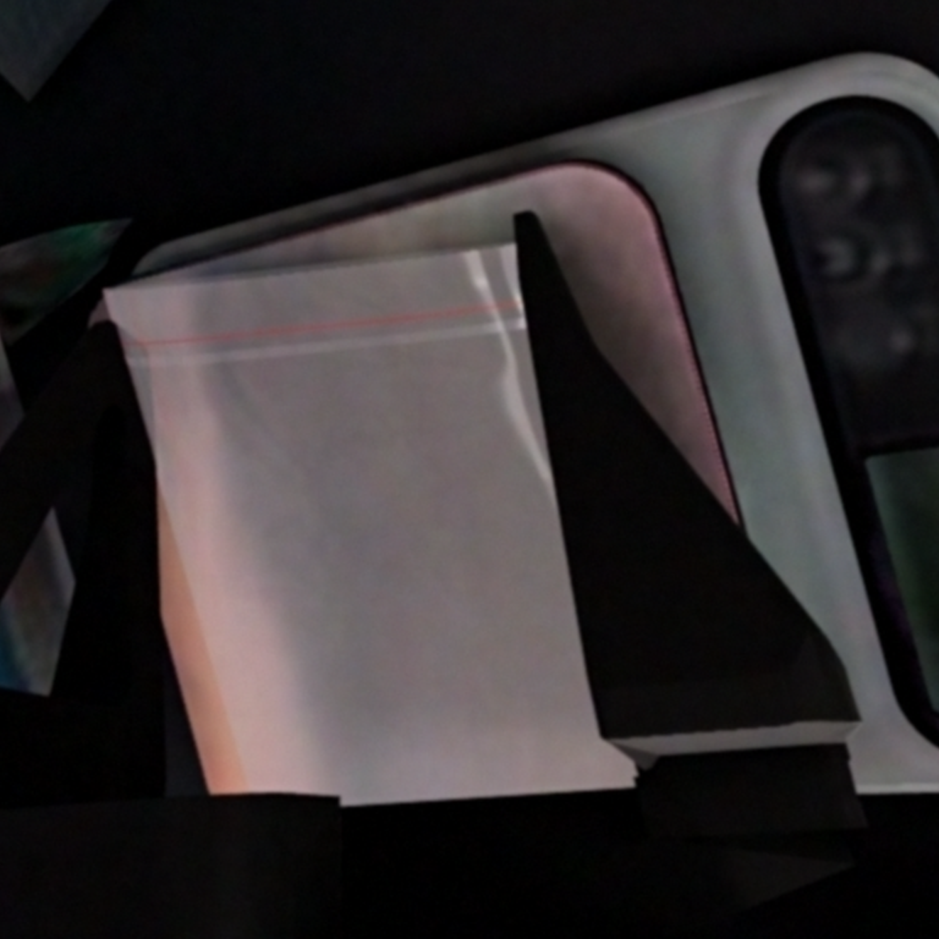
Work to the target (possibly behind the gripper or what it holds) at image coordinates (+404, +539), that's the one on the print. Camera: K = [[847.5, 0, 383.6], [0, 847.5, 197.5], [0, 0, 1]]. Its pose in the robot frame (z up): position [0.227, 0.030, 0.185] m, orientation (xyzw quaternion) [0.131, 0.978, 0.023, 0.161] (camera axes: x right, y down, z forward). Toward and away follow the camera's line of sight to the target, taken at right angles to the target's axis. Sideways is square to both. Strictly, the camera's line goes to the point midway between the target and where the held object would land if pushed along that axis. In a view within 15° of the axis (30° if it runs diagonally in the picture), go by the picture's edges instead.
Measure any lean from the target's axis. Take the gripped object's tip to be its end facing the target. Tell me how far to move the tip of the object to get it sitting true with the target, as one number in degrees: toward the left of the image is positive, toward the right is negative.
-4.3°
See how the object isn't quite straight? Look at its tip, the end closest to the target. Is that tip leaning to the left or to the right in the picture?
Left
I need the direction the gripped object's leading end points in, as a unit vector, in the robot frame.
[0.07, -0.04, -1.00]
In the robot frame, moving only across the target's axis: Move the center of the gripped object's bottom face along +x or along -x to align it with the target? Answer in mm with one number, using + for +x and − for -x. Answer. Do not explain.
2.1
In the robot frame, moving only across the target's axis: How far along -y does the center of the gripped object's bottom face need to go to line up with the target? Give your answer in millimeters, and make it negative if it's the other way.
-4.8
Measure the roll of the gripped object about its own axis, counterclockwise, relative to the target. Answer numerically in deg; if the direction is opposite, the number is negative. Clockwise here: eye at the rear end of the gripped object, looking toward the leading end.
-0.8
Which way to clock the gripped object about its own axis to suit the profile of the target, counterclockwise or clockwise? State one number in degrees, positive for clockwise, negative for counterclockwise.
-0.8
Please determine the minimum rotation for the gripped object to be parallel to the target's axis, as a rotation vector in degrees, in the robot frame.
[2, 4, 0]
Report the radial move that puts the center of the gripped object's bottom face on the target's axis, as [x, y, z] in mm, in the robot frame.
[2.1, 4.8, 0.0]
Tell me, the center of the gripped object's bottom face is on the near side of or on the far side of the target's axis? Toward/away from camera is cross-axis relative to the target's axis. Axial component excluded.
Near side
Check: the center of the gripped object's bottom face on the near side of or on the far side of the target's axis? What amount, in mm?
Near side, 4.9 mm
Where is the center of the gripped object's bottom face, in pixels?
(383, 552)
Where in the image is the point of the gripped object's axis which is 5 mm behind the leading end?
(376, 567)
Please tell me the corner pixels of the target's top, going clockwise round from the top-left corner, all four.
(68, 292), (638, 140), (831, 852), (221, 852)
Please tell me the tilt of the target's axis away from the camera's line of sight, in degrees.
31.4°
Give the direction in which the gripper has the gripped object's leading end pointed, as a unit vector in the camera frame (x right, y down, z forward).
[0.23, -0.11, 0.97]
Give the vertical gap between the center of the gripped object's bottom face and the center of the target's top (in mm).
15.6 mm
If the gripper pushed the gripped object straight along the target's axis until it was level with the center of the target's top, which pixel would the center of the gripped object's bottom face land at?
(408, 514)
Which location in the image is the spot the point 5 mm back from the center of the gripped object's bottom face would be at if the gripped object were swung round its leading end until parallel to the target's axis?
(374, 566)
